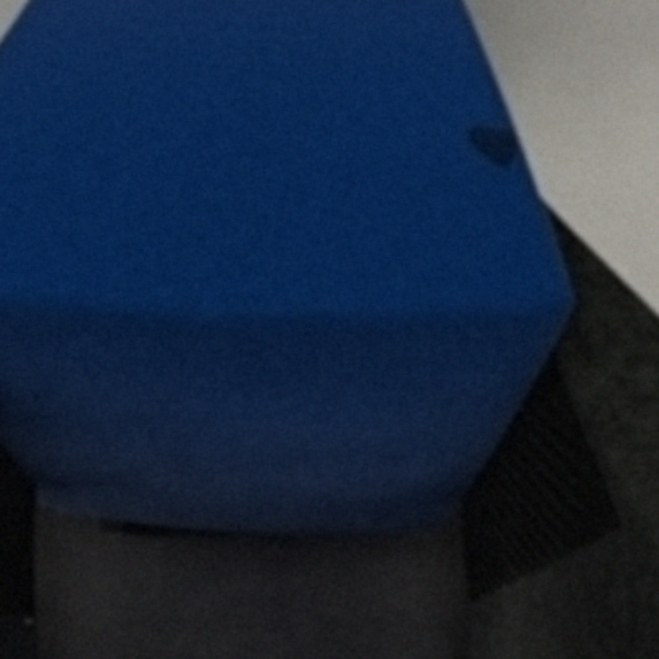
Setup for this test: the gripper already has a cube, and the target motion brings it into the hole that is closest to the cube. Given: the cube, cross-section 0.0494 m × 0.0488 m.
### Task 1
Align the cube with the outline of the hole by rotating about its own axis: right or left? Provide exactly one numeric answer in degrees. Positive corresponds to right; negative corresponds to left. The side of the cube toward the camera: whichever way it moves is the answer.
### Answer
4

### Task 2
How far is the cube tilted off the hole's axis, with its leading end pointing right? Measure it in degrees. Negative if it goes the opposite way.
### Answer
0

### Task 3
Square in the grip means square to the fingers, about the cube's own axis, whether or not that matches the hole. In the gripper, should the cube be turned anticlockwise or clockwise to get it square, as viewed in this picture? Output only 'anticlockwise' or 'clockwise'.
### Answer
anticlockwise

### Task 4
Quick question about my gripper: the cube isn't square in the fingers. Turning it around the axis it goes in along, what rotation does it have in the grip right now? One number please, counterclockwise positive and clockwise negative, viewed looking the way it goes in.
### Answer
-7°

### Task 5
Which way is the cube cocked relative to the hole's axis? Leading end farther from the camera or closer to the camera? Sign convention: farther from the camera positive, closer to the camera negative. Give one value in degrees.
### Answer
6

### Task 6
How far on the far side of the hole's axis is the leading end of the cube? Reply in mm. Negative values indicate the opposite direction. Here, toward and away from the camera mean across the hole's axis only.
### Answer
-5.2

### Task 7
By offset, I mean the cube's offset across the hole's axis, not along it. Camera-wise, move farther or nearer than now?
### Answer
Farther

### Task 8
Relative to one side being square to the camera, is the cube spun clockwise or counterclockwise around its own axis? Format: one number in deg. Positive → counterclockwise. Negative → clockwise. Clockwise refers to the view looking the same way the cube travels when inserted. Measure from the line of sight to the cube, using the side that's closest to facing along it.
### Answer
-9

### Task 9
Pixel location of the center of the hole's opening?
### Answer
[269, 396]

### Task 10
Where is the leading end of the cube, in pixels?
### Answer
[252, 365]

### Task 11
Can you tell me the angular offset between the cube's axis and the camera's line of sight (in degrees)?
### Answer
30°

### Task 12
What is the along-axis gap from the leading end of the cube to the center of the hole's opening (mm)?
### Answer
16.1 mm

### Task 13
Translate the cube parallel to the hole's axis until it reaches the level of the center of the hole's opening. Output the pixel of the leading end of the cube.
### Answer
[258, 424]

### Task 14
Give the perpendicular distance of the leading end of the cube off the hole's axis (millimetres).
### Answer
5.6 mm
